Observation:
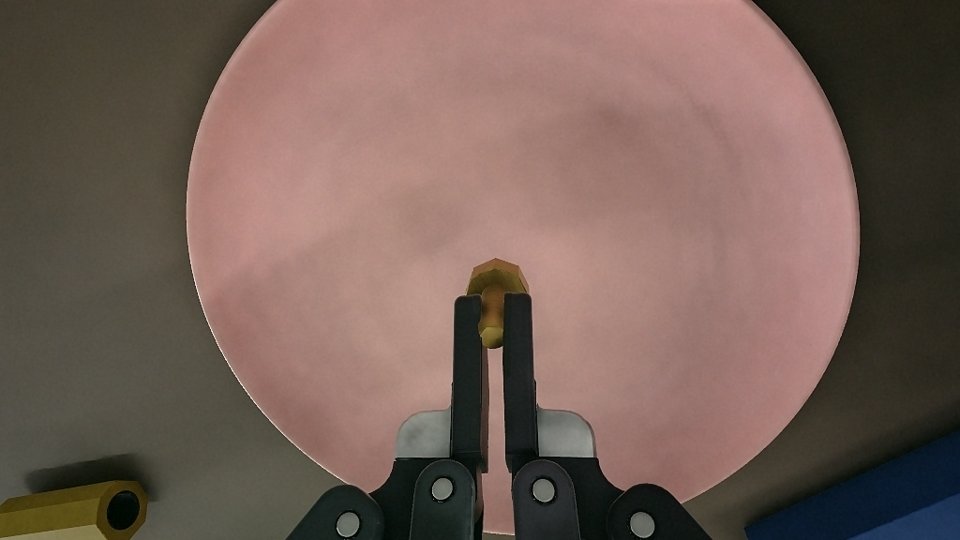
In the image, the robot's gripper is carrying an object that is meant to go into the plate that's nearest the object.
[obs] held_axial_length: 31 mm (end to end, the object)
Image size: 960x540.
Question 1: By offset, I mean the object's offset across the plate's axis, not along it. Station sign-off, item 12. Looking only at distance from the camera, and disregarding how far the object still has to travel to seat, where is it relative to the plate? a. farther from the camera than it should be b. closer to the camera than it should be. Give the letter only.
b
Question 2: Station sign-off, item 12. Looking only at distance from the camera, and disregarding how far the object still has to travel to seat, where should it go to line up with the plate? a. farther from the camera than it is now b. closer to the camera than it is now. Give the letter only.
a
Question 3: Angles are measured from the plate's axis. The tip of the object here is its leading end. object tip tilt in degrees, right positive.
-4
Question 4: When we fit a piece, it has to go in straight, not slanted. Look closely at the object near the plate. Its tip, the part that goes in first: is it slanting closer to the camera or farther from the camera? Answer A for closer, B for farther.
B
